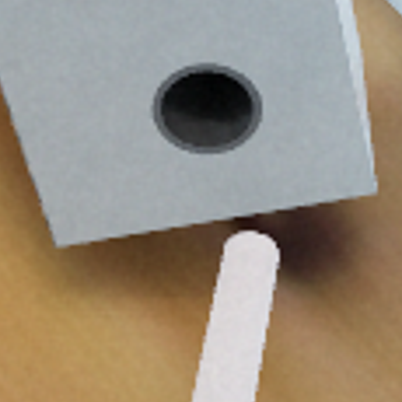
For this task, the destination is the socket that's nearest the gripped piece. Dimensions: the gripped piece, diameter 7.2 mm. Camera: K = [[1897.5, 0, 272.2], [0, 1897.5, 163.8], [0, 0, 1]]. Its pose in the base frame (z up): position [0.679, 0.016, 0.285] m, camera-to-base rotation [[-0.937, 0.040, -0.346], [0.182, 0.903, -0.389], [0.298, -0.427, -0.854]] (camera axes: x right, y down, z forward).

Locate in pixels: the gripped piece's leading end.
(252, 251)
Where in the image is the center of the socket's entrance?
(207, 109)
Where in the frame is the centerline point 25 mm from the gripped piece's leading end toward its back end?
(227, 378)
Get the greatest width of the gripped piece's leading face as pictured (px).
54 px
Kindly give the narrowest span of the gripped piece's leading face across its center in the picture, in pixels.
42 px
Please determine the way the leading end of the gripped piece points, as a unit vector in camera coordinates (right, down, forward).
[0.11, -0.58, 0.81]
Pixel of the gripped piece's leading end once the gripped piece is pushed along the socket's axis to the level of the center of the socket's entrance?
(249, 130)
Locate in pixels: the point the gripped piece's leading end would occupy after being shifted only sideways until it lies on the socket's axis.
(206, 230)
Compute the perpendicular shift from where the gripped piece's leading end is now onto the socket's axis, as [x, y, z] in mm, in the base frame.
[6.2, -2.8, 1.4]
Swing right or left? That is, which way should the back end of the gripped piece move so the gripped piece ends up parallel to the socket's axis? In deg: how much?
Right, 8°
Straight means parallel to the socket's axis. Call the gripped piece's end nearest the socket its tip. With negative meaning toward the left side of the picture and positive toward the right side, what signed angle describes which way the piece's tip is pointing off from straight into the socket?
+8°
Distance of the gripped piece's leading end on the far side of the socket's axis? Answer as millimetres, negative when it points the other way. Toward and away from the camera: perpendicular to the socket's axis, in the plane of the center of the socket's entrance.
4
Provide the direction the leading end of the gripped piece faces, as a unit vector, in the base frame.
[-0.41, -0.81, -0.41]
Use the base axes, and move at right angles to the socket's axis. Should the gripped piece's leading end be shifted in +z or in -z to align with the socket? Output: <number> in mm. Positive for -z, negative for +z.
-1
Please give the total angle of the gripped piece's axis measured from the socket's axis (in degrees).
8°
